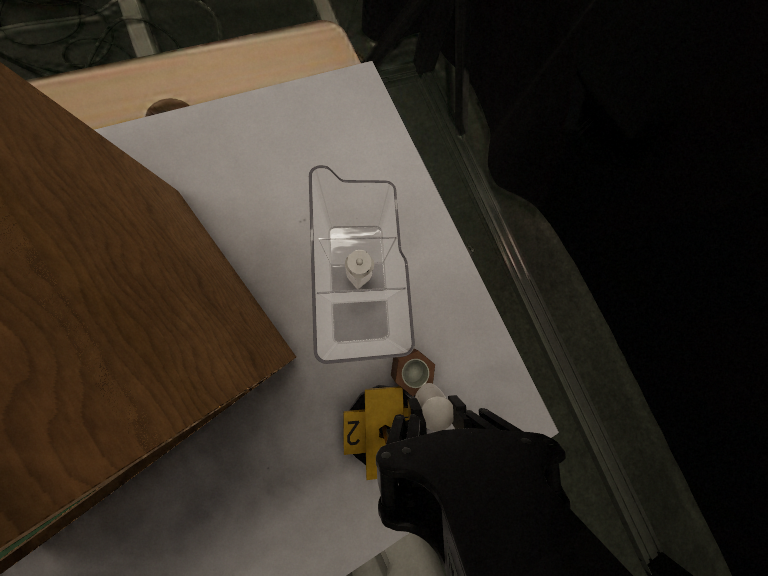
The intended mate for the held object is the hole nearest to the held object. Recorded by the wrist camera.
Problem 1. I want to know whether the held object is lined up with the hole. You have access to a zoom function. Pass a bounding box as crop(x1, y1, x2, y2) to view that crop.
crop(350, 350, 470, 470)
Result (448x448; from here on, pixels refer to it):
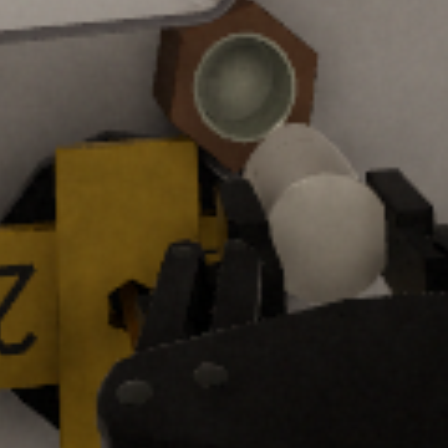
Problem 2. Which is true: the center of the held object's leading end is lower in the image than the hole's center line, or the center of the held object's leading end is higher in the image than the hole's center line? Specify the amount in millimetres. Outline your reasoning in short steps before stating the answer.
Leading end at (295, 175), hole at (245, 87)
Gap along the axis ≈ 17.3 mm
Pushed straight in, it lands at (272, 151)
Its miss has a component of 65.4 px toward the bottom of the picture
Scale that way ≈ 4.22 px/mm
Offset = 65.4 / 4.22 = 15.5 mm
Answer: Lower, 15.5 mm
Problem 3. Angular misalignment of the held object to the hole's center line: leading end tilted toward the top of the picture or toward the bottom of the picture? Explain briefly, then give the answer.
Leading end at (295, 175)
20 mm back along its center line: (319, 222)
If it were straight, that would be at (326, 208)
The difference has a component of 14.8 px toward the bottom of the picture
At about 5.22 px/mm, that's 14.8 / 5.22 = 2.8 mm
Its back end leans asin(2.8 / 20) = 8° that way, so its leading end points toward the top of the picture
Answer: Up
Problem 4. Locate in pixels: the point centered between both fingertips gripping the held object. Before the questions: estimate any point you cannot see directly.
(311, 219)
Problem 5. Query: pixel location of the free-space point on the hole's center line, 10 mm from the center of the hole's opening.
(256, 96)
